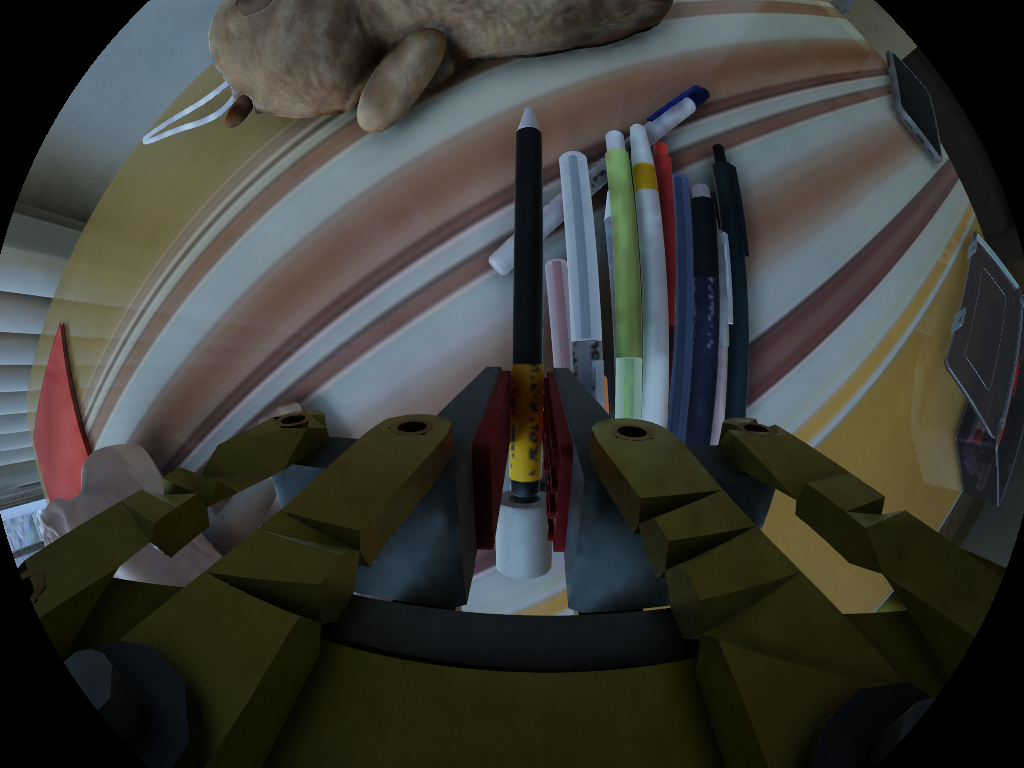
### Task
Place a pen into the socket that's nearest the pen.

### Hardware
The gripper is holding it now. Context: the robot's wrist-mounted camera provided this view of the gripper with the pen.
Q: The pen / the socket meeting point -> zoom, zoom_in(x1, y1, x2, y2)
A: zoom_in(420, 390, 610, 580)
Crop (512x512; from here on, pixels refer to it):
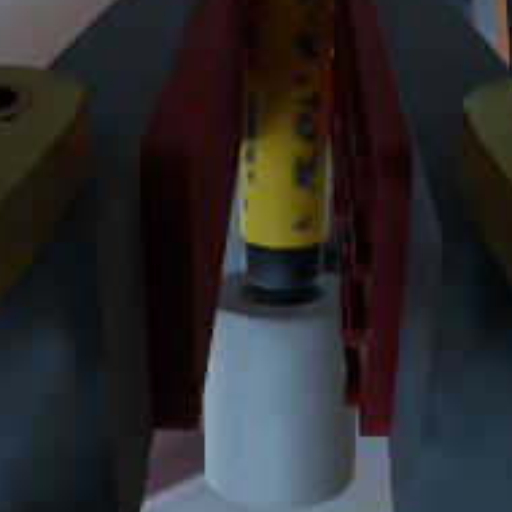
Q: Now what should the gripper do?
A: Move the pen 9 mm away from the camera. Then slide it straight in.
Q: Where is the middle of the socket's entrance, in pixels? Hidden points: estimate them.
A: [280, 291]
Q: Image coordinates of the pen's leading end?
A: [282, 279]
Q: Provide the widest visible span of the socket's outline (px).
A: 86
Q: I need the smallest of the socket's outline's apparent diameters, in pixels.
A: 28
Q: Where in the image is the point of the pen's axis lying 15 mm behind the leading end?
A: [285, 155]
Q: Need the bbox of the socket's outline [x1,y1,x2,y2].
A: [237, 277, 324, 306]
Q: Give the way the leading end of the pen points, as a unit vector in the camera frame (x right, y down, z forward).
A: [-0.01, 1.00, 0.04]
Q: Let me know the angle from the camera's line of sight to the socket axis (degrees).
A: 70
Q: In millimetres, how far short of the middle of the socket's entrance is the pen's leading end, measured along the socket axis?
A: 5 mm
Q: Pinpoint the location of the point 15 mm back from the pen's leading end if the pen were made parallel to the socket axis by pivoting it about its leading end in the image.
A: [283, 155]
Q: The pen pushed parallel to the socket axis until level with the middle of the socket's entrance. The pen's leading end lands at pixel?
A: [282, 316]
